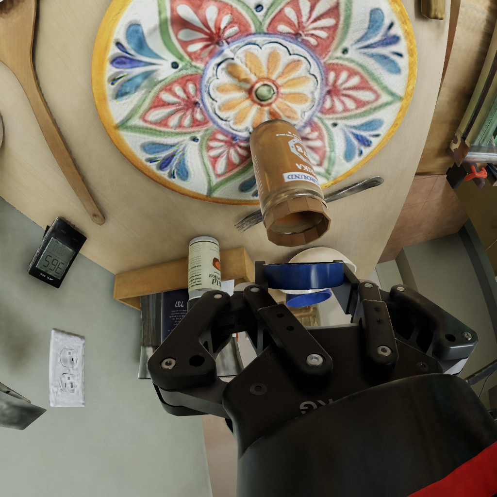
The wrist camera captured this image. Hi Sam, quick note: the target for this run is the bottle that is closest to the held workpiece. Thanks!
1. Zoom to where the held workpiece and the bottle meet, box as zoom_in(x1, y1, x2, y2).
zoom_in(220, 170, 360, 310)
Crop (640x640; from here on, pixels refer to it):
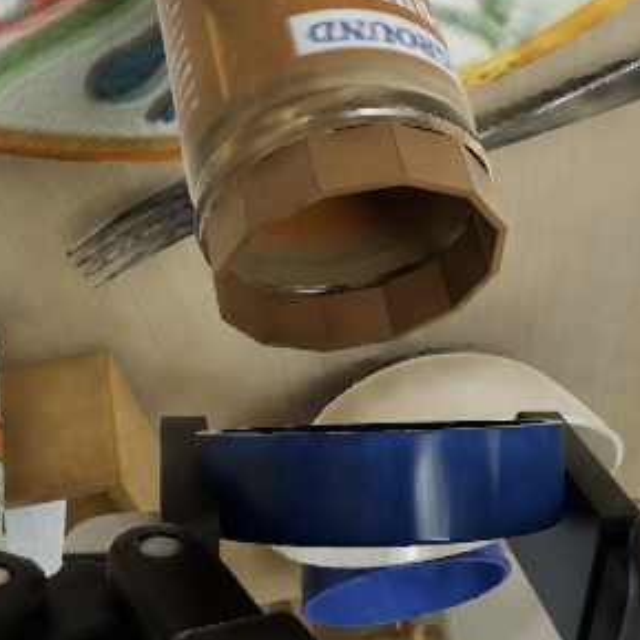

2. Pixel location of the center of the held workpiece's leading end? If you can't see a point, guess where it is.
[379, 426]

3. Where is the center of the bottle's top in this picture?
[362, 276]

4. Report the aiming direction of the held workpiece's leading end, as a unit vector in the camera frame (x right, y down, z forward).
[-0.03, -1.00, 0.04]

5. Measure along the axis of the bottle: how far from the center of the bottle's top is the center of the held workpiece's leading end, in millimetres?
23.9 mm

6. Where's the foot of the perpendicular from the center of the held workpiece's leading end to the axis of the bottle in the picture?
[397, 422]

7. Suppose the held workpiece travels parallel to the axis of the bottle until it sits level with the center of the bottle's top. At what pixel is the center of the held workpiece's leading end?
[346, 280]

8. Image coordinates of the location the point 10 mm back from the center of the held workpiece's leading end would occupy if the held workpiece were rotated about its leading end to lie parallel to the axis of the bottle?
[394, 493]

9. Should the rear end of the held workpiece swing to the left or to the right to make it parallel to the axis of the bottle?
right

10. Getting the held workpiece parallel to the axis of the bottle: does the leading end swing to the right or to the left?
left

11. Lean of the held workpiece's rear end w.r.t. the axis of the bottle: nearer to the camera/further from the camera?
further

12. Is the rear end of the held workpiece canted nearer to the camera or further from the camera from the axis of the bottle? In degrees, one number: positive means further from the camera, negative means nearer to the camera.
25
